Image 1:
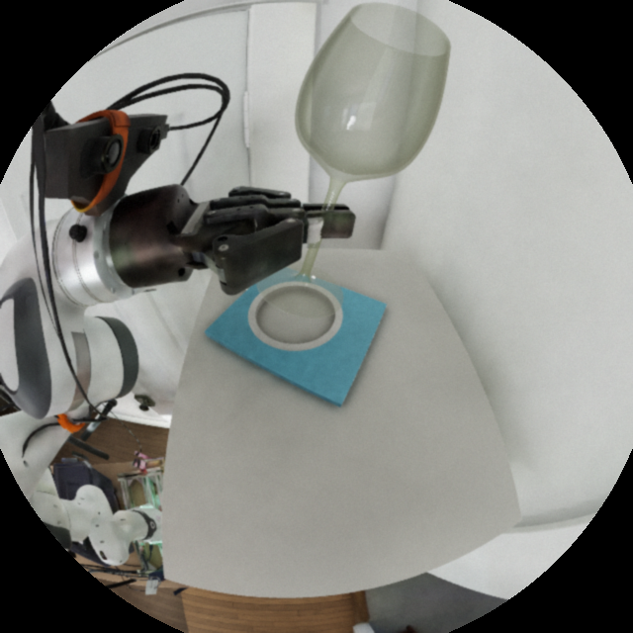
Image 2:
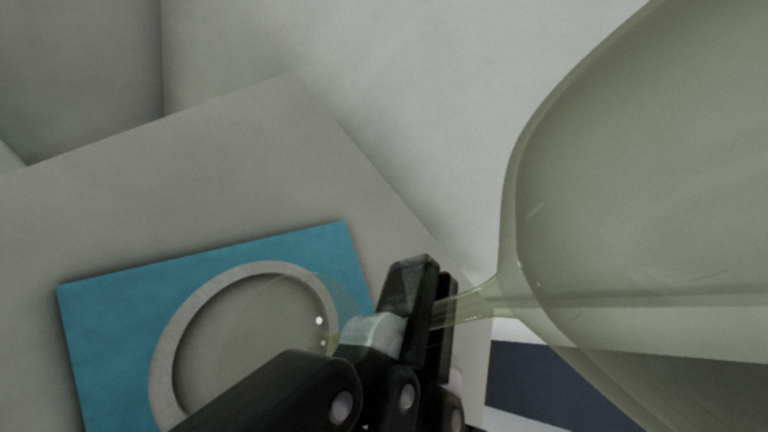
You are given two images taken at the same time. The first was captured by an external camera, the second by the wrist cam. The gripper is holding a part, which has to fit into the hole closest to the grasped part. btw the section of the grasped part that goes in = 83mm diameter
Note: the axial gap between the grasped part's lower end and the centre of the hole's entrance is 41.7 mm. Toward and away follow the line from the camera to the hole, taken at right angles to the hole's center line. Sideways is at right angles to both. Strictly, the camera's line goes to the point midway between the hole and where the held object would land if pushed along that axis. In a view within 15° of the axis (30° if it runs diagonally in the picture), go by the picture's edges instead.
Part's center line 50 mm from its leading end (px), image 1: [317, 239]
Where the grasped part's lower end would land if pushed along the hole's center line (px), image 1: [300, 317]
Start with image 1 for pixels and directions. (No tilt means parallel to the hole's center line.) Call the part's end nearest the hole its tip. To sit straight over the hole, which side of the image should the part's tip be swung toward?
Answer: Right
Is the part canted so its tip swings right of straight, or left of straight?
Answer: Left
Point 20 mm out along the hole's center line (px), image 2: [277, 347]
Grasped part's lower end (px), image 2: [310, 350]
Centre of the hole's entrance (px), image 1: [295, 311]
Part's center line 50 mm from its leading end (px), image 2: [379, 330]
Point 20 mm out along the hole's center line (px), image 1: [295, 297]
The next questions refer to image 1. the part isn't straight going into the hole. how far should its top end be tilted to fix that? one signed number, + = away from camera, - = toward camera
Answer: -2°
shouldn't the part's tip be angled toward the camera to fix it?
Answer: no
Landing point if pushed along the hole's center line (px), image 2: [282, 342]
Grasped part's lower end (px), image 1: [300, 286]
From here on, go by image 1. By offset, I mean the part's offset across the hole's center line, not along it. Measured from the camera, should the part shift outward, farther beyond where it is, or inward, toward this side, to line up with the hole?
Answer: Outward
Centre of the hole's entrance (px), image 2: [266, 343]
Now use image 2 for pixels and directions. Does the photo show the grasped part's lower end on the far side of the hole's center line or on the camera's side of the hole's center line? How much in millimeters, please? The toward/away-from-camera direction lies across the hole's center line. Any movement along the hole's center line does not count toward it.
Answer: Far side, 9.4 mm
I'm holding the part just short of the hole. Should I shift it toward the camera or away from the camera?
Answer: I should shift it toward the camera.
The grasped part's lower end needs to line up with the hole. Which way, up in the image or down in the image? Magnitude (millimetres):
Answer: Down, 2.9 mm
